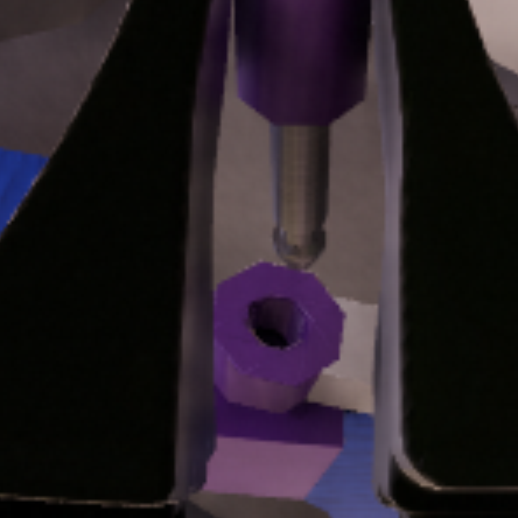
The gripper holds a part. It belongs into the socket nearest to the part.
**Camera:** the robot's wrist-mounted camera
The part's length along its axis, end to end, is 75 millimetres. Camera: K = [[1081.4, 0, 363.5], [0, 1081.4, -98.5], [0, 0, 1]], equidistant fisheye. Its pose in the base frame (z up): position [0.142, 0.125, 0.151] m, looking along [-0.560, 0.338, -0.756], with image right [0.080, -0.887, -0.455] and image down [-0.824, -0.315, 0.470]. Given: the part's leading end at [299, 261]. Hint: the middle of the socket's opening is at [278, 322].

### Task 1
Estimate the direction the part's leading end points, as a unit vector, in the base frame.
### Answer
[-1.00, -0.03, -0.01]
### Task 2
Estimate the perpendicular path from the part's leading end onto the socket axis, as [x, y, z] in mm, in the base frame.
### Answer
[-0.2, -1.1, 1.4]
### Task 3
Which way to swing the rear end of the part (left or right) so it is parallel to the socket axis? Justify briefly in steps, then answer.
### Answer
Leading end at [299, 261]
50 mm back along its center line: [302, 10]
If it were straight, that would be at [390, 42]
The difference has a component of 93.9 px left
At about 8.37 px/mm, that's 93.9 / 8.37 = 11.2 mm
Its rear end leans asin(11.2 / 50) = 13° that way, so its leading end points right
=> Right
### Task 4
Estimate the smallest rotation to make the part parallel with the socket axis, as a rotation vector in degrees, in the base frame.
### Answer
[0, 2, -13]
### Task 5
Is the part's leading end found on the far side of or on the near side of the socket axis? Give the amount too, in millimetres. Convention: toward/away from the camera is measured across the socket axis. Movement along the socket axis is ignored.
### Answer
1.6 mm to the far side
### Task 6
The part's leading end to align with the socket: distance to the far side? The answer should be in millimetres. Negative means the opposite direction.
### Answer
-1.6
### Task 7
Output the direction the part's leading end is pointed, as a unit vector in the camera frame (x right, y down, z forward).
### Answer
[-0.05, 0.83, 0.56]
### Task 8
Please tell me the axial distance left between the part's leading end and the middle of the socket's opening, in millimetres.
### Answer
17.0
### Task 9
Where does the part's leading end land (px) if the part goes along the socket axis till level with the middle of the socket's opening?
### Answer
[277, 313]
